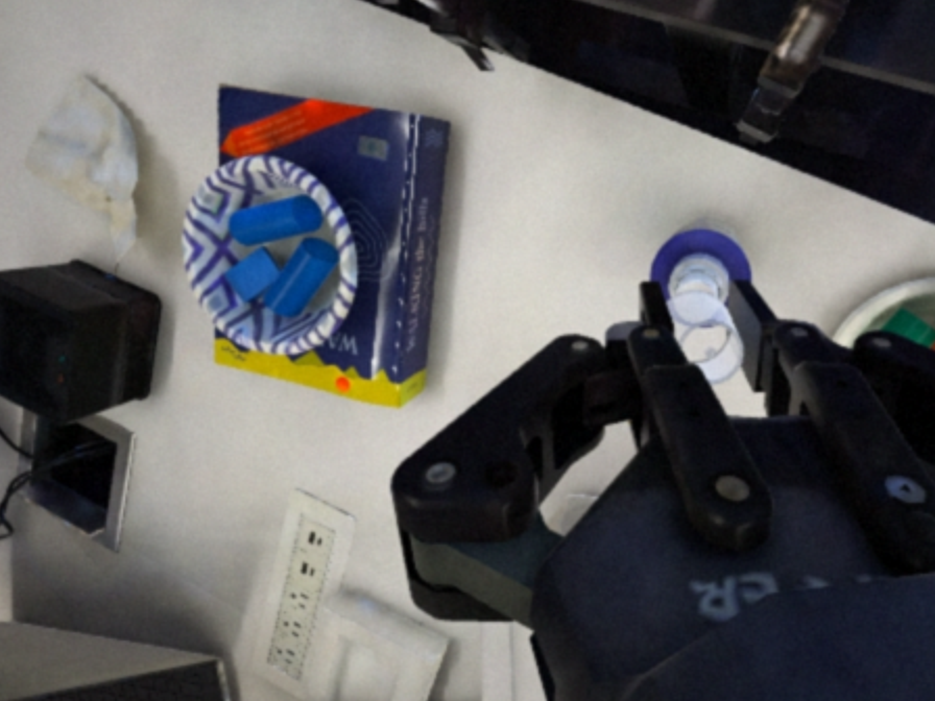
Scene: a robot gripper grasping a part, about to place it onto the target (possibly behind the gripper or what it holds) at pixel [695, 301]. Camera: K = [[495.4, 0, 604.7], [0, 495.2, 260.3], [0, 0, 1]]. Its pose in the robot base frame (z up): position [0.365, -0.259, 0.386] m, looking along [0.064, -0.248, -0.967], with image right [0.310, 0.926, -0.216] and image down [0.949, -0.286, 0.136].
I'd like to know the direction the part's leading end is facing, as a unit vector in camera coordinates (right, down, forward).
[0.02, -0.10, 0.99]
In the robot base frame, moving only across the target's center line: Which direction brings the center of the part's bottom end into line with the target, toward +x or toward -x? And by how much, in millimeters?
2.7 mm -x
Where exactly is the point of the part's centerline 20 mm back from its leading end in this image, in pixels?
(703, 342)
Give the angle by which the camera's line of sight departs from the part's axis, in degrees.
16
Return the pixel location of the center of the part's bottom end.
(693, 326)
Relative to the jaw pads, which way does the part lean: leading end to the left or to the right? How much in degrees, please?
2° right
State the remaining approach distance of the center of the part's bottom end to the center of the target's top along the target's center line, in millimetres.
Hard to tell from nearly end-on: probably 12 to 33 mm. A look from the side would settle it.
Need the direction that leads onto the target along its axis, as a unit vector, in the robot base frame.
[0.00, 0.00, -1.00]
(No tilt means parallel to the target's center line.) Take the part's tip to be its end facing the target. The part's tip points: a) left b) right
a
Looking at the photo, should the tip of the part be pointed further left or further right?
It should be pointed further right.
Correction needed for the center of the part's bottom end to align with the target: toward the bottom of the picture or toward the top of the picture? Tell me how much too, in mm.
2.7 mm up
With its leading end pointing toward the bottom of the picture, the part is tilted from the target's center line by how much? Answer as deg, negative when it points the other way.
2
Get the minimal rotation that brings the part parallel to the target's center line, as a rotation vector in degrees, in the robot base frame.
[11, -1, 0]
